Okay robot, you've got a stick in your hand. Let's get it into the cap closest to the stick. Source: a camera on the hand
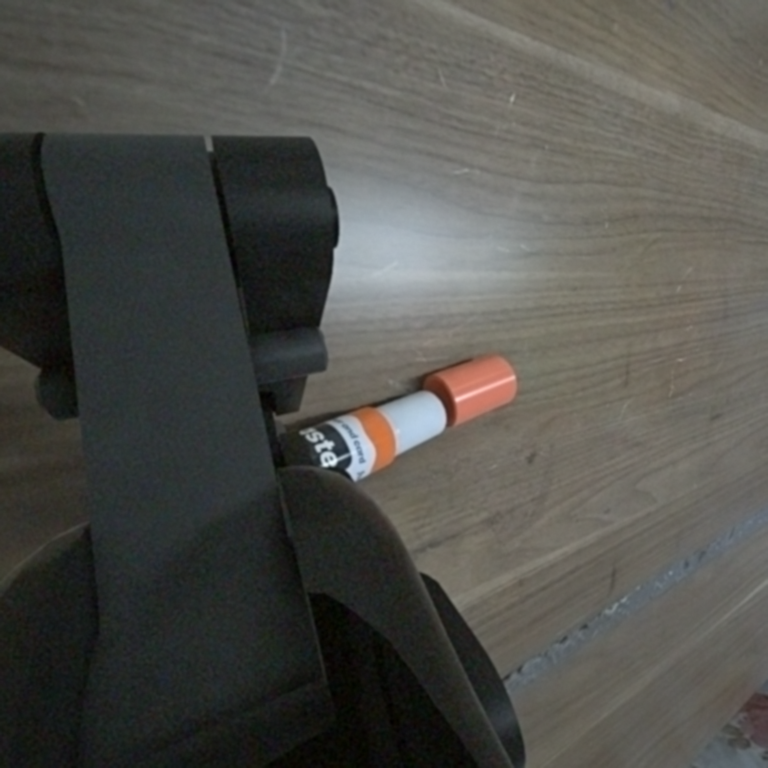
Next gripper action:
Tilt the stick's back end 16 degrees away from the camera, pivoting on its leading end. Move the stick 2.9 mm up in the image and 2.4 mm towards the camera. Then slide it straight in.
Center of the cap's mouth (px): (438, 401)
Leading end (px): (428, 413)
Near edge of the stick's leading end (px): (443, 406)
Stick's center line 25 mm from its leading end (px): (387, 430)
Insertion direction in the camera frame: [0.86, -0.29, 0.41]
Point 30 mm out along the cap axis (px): (381, 424)
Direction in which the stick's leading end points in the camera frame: [0.73, -0.24, 0.64]
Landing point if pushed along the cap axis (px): (438, 408)
